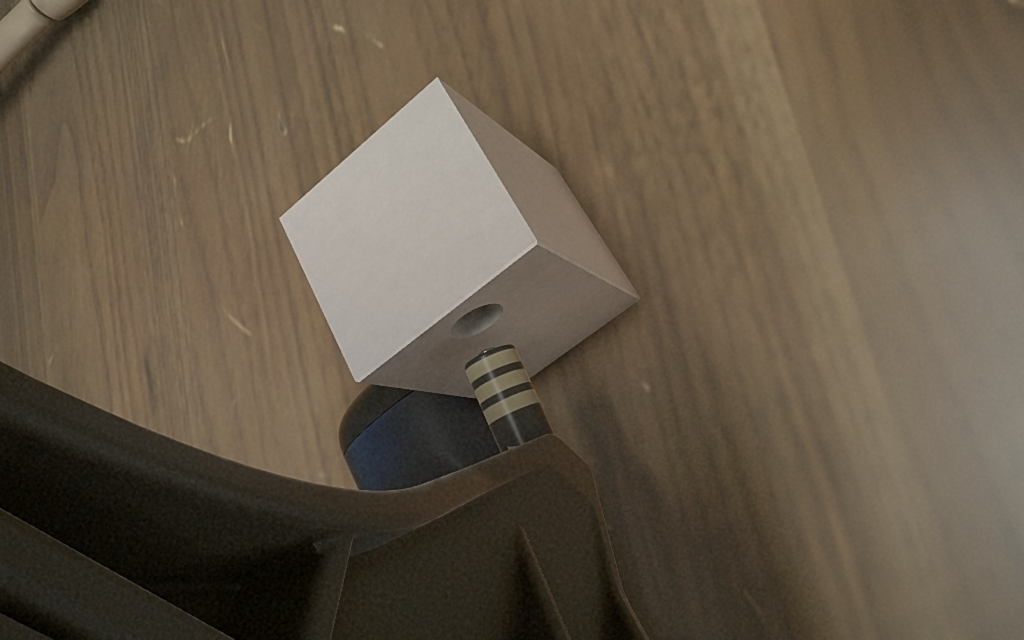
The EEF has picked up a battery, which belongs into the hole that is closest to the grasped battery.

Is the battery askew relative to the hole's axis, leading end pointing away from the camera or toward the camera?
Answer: toward

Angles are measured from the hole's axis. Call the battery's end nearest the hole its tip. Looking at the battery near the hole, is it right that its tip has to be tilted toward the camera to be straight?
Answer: No

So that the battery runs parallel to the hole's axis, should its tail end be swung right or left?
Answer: right

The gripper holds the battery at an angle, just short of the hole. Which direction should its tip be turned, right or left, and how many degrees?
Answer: Left, 5 degrees

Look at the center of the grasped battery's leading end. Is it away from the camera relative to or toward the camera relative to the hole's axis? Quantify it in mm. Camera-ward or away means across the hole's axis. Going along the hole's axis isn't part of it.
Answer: 3.1 mm toward

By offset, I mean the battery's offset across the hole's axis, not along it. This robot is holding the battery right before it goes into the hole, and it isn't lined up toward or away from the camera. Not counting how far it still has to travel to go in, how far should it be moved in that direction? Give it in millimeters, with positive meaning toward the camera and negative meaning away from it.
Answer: -3.1 mm

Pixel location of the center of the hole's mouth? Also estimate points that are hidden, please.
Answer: (476,321)

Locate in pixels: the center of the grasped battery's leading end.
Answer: (486,350)

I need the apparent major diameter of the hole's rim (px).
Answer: 59

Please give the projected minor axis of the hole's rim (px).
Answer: 23

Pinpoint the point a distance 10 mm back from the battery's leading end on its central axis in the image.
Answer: (508,400)

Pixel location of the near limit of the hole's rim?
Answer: (471,310)

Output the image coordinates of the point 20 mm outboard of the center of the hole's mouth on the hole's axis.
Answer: (525,409)

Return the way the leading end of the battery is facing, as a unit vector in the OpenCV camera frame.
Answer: [-0.40, -0.89, 0.22]

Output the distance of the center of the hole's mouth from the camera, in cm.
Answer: 15.8 cm

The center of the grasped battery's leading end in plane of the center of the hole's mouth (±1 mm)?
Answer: no

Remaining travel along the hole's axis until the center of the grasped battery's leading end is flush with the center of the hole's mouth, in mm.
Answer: 7.4 mm

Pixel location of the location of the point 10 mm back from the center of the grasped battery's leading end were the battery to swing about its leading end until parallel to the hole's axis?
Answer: (511,396)

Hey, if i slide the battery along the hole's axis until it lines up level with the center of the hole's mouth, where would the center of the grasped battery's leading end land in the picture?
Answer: (468,318)

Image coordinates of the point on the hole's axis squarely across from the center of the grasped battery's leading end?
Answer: (494,353)
